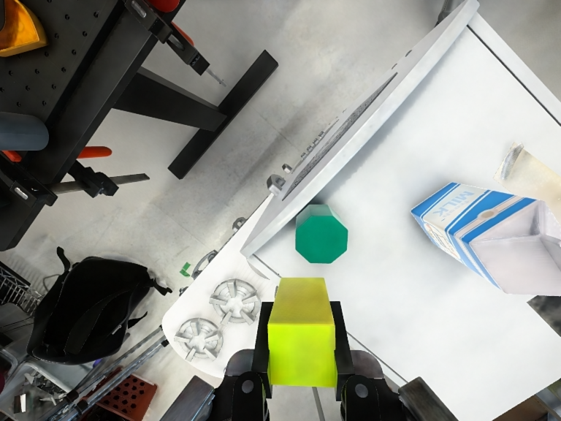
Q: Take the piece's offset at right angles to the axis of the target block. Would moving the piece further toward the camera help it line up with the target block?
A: Yes
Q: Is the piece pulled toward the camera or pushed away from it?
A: pushed
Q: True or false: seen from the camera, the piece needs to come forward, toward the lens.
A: True
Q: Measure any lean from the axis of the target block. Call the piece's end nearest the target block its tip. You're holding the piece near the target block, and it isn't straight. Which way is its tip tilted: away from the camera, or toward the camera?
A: away
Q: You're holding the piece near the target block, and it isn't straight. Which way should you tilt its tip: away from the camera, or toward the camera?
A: toward
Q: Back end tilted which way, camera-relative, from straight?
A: Toward the camera.
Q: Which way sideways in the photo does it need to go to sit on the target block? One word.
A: right
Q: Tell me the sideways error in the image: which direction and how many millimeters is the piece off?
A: Left, 17.1 mm
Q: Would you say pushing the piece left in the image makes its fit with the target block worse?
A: Yes
